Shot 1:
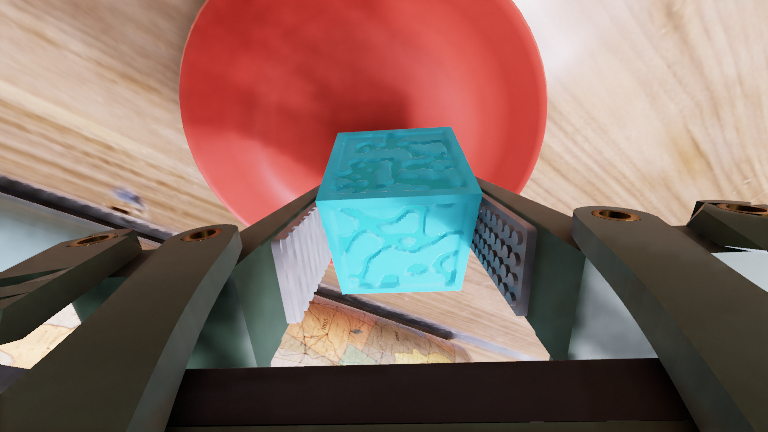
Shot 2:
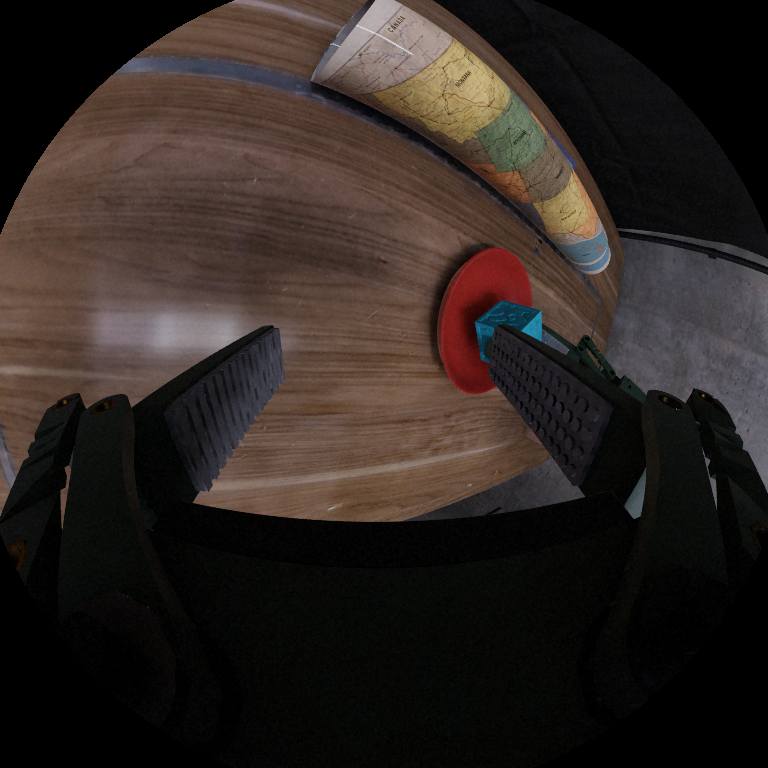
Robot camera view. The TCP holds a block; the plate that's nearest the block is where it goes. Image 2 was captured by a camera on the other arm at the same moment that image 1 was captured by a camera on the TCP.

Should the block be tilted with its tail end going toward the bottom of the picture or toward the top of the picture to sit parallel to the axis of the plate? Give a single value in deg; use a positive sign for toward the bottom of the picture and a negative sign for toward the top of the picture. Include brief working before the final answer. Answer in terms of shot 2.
Leading end at (491, 329)
10 mm back along its center line: (498, 332)
If it were straight, that would be at (498, 331)
The difference has a component of 0.2 px toward the bottom of the picture
At about 0.92 px/mm, that's 0.2 / 0.92 = 0.2 mm
Its tail end leans asin(0.2 / 10) = 1° that way, so its leading end points toward the top of the picture
Answer: -1
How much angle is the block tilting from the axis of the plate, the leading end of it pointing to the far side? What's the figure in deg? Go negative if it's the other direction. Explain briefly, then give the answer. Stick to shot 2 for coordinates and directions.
If it were straight, the block would be seen about 55° from end-on
It's seen about 58° from end-on
Its tail end leans 58 - 55 = 3° to the far side, so its leading end points to the near side
Answer: -3
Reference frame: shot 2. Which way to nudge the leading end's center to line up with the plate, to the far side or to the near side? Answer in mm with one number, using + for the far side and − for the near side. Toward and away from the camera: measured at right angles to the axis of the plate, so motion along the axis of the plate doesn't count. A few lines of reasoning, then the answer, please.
Shot 2: leading end at (491, 329), plate at (495, 323)
Shot 1: leading end at (395, 177), plate at (368, 172)
Let g be the gap along the axis, d the offset away from shot 2's camera, and s the offset downward in shot 2
s ≈ 7.7 mm
In shot 2 it looks -3.1 mm out along the axis: 0.83 g + 0.56 d - 0.01 s = -3.1
In shot 1 it looks 14.0 mm across the axis (right is positive): -0.86 d + 0.51 s = 14.0
Solving: g = 4.3 mm, d = -11.7 mm
Answer: 11.7
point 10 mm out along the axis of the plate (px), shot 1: (367, 184)
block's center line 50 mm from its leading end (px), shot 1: (399, 253)
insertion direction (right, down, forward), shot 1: [-0.02, -0.69, 0.73]
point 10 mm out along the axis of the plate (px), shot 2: (502, 325)
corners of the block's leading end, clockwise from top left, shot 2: (474, 321), (501, 299), (505, 336), (481, 359)
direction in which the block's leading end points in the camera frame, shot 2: [-0.57, -0.37, 0.73]
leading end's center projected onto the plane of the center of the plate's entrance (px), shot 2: (488, 328)
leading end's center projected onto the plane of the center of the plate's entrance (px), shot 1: (395, 172)
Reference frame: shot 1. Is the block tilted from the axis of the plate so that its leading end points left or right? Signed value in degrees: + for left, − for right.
-1
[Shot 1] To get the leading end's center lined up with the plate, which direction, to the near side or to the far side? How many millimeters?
near side, 0.6 mm
